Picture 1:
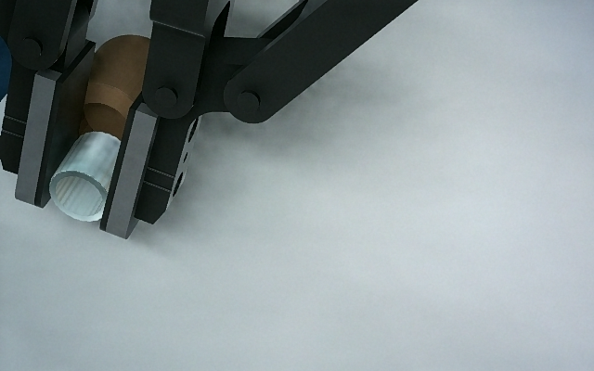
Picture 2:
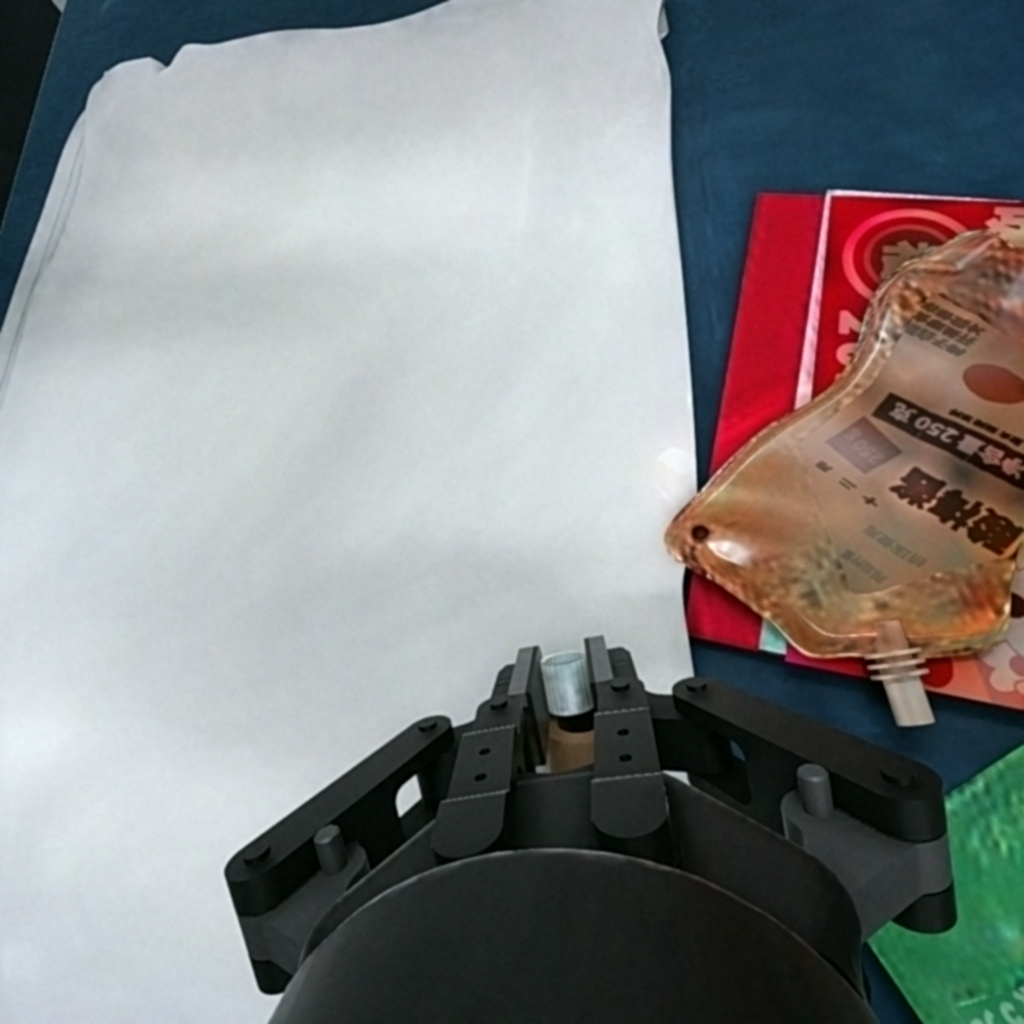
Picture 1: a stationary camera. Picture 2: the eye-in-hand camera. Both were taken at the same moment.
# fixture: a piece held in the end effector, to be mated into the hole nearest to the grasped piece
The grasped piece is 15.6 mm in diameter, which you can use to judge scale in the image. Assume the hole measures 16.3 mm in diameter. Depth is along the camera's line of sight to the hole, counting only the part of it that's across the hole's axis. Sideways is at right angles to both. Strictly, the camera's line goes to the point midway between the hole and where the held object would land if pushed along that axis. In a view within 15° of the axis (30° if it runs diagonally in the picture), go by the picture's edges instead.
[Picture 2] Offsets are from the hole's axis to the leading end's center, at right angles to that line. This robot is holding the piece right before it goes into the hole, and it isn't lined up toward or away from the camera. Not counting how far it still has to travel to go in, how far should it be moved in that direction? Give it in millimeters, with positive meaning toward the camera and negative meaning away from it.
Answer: +5.0 mm
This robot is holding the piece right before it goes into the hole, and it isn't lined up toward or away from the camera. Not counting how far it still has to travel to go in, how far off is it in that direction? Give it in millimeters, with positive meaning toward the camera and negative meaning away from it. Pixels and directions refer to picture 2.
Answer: -5.0 mm
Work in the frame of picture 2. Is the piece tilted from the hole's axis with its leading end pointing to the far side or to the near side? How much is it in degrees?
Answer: Near side, 8 deg
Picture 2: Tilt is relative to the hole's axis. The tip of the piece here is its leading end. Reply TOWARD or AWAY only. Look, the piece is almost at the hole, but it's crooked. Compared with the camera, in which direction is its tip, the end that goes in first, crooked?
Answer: TOWARD
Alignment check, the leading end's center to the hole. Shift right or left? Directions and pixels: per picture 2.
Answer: Right
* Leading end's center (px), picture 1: [104, 155]
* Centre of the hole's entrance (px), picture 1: [100, 132]
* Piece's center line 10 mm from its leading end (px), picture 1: [89, 180]
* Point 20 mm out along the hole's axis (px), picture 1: [70, 172]
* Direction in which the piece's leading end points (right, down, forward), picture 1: [0.28, -0.60, 0.75]
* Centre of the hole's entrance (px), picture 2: [582, 719]
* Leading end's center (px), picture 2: [572, 707]
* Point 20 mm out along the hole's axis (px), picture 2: [570, 660]
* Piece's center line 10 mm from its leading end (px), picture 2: [567, 677]
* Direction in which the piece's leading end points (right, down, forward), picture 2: [0.18, 0.98, -0.01]
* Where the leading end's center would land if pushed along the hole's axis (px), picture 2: [573, 713]
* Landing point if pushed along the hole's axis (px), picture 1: [107, 151]
